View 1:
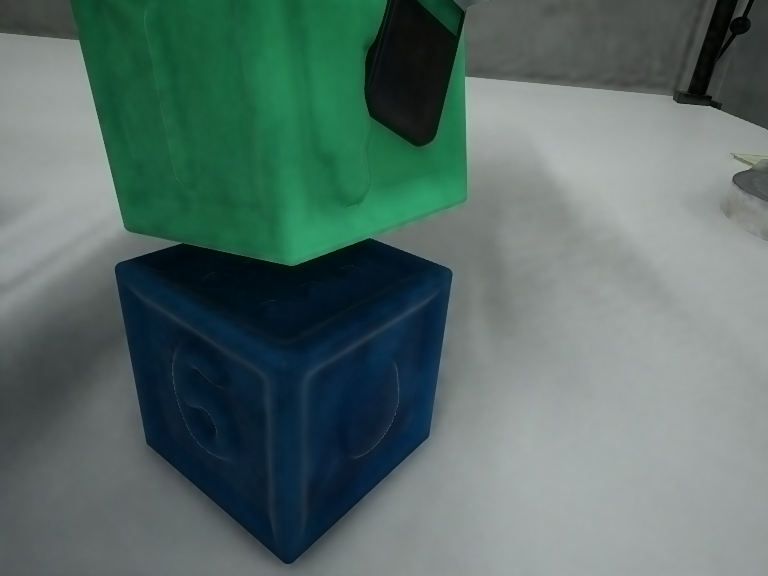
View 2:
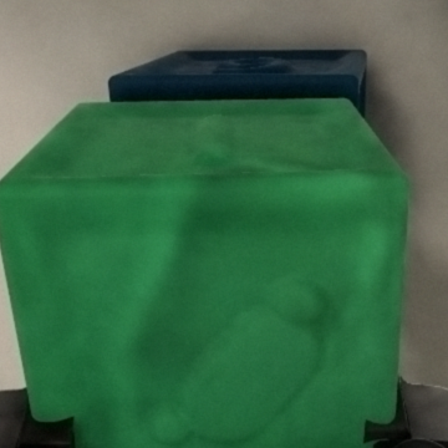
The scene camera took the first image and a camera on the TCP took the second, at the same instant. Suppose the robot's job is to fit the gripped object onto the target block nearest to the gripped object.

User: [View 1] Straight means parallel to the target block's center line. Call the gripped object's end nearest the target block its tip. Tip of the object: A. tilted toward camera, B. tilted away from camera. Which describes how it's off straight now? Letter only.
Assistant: A
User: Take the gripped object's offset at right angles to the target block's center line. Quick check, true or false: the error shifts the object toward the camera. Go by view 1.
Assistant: False
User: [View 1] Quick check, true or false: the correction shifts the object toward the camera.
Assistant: True
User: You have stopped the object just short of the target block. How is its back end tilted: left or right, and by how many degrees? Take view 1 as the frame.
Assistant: Left, 7°
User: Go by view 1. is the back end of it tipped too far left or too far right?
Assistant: left
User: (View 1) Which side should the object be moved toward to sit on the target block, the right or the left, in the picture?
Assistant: left
